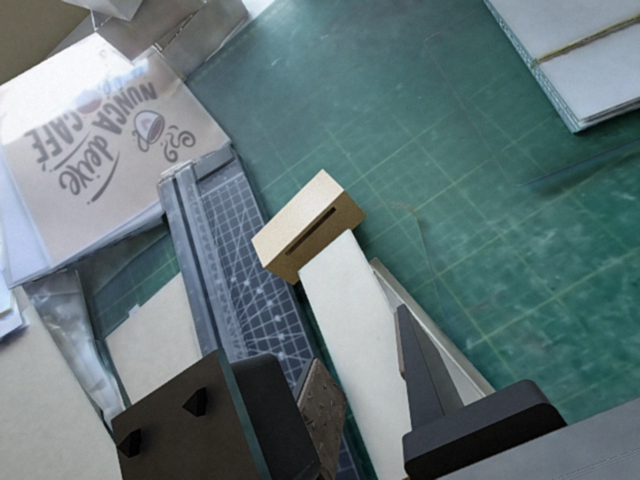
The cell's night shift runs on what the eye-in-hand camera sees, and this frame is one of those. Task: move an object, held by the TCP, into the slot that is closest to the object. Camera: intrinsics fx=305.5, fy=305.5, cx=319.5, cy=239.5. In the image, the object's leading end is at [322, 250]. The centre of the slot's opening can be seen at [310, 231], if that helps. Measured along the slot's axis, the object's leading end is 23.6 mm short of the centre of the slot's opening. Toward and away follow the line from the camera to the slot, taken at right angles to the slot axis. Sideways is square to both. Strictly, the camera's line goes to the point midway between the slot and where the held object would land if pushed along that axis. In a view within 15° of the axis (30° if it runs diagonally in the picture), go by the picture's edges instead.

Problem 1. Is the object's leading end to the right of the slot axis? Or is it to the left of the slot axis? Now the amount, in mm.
Left, 1 mm
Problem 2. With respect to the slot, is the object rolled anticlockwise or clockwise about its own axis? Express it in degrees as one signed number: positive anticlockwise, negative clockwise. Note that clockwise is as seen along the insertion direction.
+12
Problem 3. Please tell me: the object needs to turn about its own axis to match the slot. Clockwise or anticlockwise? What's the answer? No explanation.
Clockwise
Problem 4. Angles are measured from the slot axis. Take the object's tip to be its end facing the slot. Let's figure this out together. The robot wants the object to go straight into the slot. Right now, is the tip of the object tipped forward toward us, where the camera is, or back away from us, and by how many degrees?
Forward toward us, 12 degrees.
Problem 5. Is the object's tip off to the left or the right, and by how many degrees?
The right, 9°
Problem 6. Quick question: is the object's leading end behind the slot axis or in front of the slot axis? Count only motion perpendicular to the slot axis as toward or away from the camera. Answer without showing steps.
In front
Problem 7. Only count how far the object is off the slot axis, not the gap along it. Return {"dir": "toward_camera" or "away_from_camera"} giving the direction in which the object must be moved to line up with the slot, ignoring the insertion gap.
{"dir": "away_from_camera"}
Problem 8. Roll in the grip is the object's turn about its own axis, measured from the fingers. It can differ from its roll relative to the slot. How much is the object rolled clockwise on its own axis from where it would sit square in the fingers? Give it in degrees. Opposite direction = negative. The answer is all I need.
-11
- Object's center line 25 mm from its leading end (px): [339, 286]
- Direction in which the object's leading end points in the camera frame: [-0.35, -0.75, 0.56]
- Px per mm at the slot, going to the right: 1.6
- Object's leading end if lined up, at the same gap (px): [325, 253]
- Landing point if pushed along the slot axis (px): [307, 229]
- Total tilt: 15°
